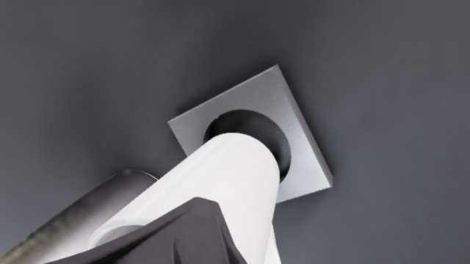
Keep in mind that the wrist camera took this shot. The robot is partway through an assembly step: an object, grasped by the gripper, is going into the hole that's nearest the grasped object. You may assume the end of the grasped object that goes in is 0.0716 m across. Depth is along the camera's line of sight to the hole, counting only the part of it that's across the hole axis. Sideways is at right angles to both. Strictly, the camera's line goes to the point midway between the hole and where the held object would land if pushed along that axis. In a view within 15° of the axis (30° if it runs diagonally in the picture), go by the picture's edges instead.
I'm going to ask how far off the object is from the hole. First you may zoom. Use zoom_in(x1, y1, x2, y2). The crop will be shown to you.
zoom_in(130, 44, 350, 264)
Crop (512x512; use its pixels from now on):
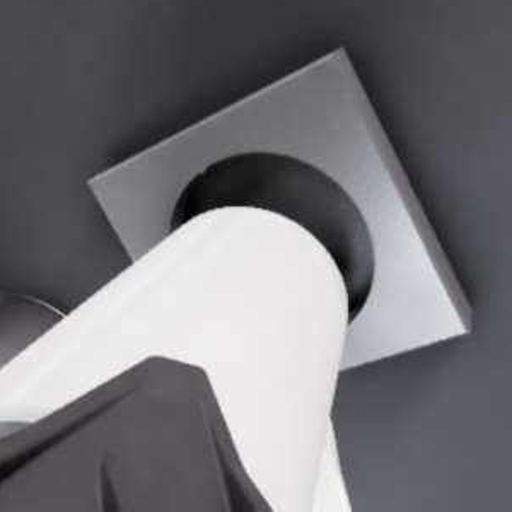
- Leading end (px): [250, 296]
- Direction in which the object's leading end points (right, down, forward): [0.29, -0.34, 0.89]
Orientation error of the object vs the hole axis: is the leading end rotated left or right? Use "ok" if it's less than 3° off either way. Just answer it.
ok
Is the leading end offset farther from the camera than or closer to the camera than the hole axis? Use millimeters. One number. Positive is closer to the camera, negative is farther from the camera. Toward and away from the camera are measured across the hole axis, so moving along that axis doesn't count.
-14.2
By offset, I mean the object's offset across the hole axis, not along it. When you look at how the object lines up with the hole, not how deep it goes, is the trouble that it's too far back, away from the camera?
Yes
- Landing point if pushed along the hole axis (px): [255, 289]
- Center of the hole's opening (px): [267, 255]
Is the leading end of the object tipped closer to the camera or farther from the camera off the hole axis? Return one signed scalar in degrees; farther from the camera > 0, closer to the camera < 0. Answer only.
0
